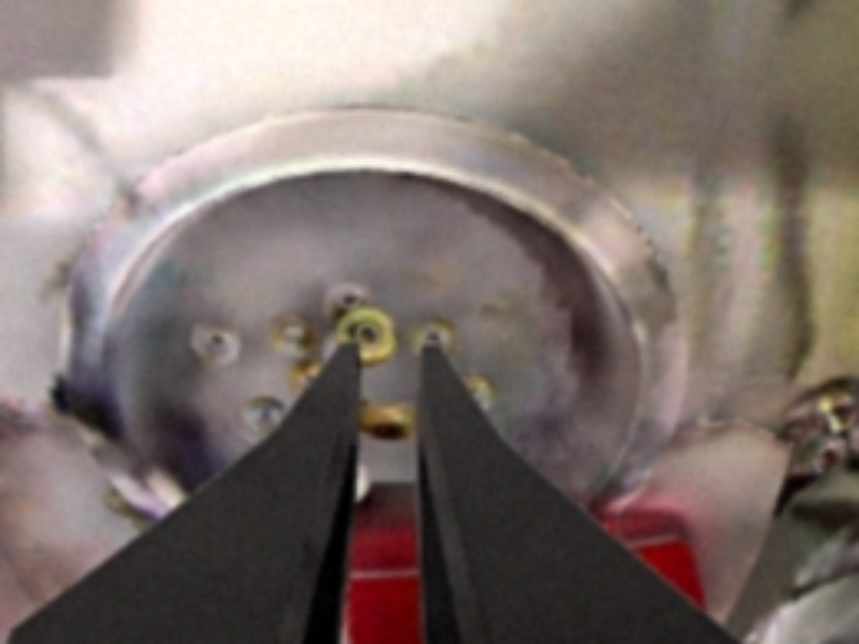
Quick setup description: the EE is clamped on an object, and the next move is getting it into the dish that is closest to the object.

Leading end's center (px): (389, 412)
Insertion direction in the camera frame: [0.01, -0.43, 0.90]
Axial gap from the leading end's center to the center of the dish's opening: 2.8 mm
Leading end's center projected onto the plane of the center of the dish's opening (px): (389, 401)
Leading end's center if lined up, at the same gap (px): (367, 433)
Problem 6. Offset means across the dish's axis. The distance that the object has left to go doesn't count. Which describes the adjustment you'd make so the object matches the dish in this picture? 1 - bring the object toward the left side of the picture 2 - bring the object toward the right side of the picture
1
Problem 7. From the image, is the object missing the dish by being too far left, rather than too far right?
No
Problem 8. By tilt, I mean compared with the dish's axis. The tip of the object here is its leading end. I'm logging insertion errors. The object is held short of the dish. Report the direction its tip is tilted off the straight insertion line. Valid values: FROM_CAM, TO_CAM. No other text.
TO_CAM
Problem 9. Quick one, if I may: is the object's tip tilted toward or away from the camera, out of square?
Toward
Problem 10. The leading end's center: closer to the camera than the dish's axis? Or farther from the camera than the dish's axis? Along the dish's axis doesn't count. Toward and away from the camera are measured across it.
Closer
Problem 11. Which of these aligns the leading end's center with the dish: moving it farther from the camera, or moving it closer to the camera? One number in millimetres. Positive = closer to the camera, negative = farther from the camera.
-5.0
